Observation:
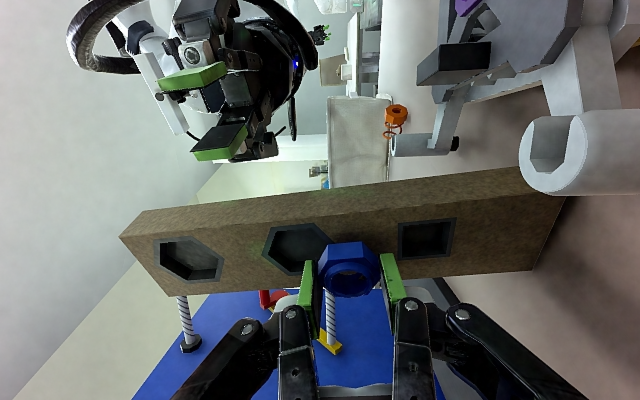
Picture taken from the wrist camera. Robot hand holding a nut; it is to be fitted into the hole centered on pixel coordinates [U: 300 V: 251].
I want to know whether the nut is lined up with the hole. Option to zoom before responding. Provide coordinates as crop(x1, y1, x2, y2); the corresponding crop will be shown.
crop(200, 130, 470, 400)
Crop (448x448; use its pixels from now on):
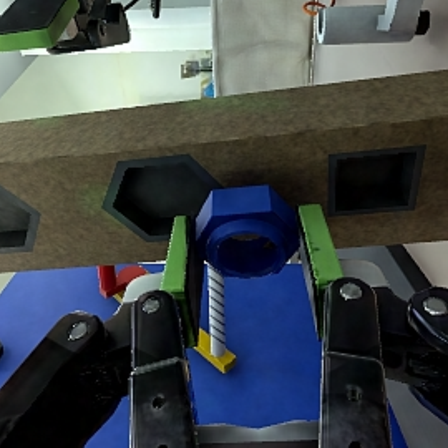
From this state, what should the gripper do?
Move the nut 31 mm to the left and 4 mm away from the viewer. Then push it straight in.
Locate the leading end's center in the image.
(245, 219)
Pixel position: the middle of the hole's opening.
(166, 202)
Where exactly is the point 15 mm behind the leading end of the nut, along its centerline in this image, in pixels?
(247, 253)
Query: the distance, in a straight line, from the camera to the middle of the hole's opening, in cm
17.4 cm
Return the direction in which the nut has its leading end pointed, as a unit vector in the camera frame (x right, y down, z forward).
[0.04, -0.57, 0.82]
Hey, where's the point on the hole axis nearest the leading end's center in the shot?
(163, 223)
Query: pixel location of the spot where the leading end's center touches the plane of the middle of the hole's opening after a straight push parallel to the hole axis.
(243, 198)
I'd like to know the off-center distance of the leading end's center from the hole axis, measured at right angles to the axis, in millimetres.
31 mm
